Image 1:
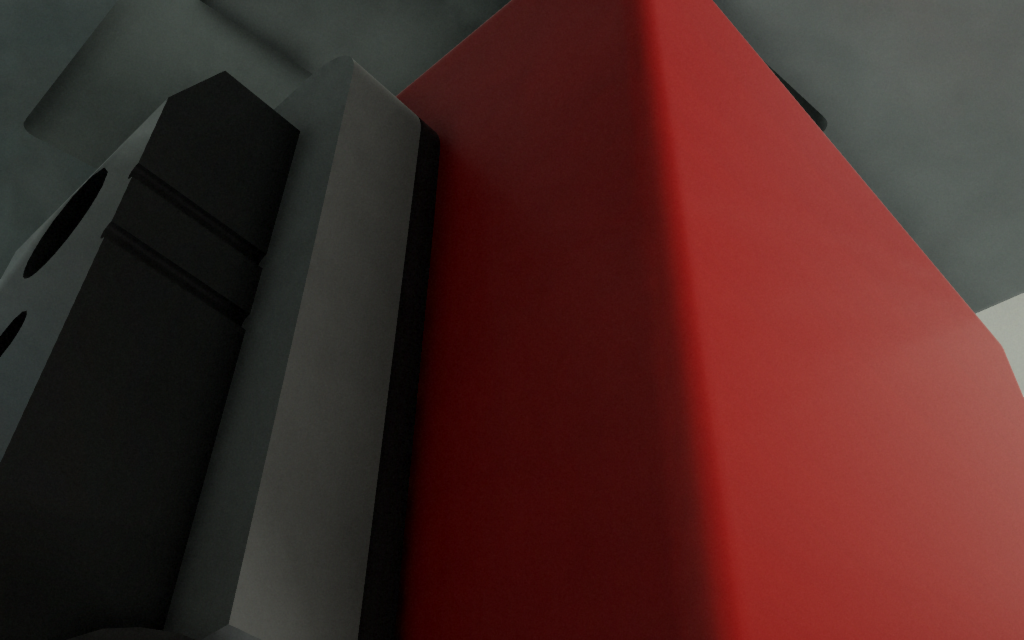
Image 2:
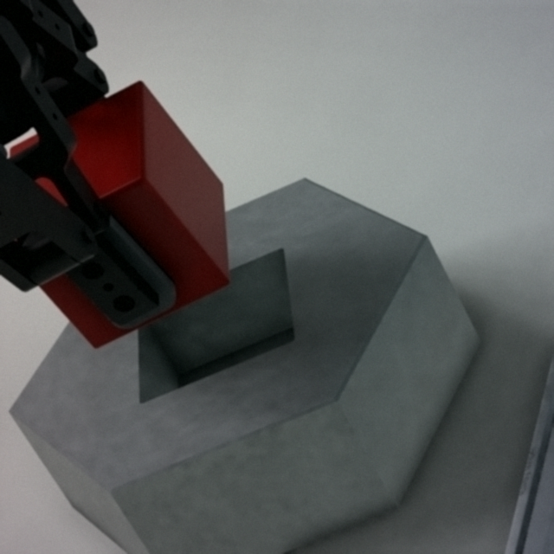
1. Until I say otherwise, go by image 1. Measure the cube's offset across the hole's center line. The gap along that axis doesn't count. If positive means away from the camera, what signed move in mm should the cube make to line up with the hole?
-1.4 mm
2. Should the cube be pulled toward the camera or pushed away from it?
pulled
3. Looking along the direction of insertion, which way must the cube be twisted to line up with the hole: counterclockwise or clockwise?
counterclockwise
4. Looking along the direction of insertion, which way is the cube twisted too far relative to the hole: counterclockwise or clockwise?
clockwise
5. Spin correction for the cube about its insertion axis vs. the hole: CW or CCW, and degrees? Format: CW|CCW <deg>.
CCW 3.7
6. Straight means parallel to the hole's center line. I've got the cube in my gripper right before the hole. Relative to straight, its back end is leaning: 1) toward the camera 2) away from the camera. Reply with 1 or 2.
1
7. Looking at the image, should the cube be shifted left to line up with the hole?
Yes
